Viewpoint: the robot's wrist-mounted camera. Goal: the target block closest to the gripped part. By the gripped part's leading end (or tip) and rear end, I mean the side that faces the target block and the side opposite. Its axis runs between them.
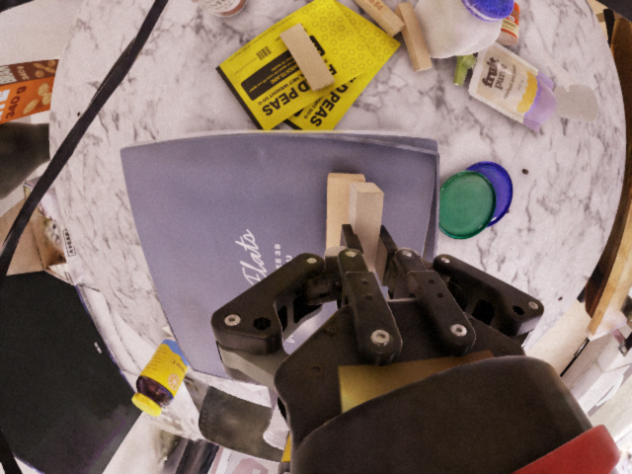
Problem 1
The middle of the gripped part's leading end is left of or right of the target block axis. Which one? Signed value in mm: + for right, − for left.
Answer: 9.7
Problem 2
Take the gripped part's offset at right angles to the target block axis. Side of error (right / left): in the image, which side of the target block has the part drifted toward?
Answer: Right
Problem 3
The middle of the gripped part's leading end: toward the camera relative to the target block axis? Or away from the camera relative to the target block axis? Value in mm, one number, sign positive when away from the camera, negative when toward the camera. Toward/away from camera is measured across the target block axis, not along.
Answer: -1.5
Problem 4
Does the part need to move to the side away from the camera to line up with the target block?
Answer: Yes
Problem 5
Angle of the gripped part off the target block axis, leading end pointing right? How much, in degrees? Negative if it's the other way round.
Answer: -8
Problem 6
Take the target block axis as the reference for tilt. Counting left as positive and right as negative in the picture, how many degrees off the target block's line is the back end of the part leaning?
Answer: -8°
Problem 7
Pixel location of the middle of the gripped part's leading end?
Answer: [358, 238]
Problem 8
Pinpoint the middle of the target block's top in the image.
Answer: [343, 229]
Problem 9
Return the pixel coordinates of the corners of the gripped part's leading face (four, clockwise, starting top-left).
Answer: [350, 181], [373, 182], [363, 286], [343, 286]
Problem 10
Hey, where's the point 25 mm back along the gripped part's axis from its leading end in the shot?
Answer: [365, 255]
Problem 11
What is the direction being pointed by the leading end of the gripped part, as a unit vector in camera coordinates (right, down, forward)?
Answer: [-0.03, -0.39, 0.92]
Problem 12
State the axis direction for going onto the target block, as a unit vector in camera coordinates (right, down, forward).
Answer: [0.11, -0.44, 0.89]
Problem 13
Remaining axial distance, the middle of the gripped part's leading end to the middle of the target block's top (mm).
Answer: 17.8 mm
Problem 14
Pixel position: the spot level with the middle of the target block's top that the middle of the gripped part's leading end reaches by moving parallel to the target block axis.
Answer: [357, 227]
